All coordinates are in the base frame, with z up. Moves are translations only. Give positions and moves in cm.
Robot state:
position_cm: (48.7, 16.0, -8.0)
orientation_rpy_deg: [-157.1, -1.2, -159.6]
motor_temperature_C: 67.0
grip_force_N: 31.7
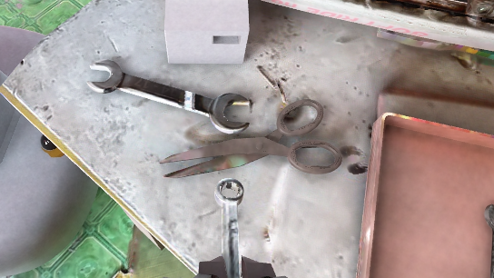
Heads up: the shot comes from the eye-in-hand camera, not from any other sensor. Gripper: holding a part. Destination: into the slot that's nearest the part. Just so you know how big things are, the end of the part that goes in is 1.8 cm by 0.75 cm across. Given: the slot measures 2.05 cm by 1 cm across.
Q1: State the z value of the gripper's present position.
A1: -8.0
